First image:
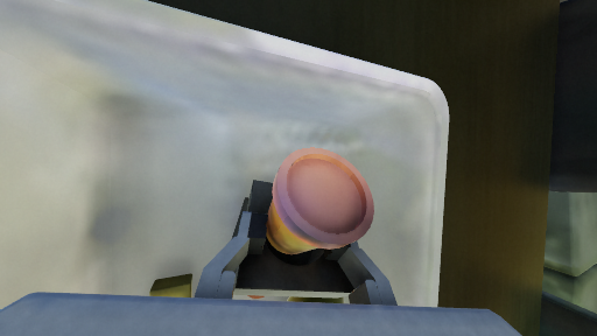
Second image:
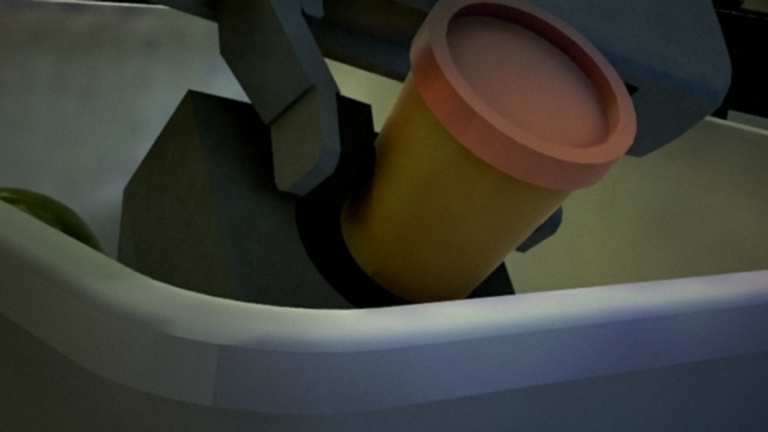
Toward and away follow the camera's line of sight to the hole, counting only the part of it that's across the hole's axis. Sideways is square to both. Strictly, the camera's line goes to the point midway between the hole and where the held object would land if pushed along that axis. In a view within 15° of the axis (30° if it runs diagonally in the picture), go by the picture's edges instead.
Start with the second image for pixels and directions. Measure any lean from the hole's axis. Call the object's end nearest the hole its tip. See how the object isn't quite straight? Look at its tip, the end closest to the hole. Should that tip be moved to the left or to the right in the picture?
Left

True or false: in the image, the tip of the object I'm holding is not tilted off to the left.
True

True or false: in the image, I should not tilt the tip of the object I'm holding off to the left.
False

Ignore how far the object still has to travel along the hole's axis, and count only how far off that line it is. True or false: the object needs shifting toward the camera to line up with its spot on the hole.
True

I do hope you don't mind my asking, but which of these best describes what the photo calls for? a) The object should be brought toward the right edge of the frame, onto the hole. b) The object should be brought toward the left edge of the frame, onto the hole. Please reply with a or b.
b

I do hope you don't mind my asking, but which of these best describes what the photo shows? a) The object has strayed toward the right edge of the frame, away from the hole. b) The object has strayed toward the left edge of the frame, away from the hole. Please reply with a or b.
a

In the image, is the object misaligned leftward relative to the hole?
No
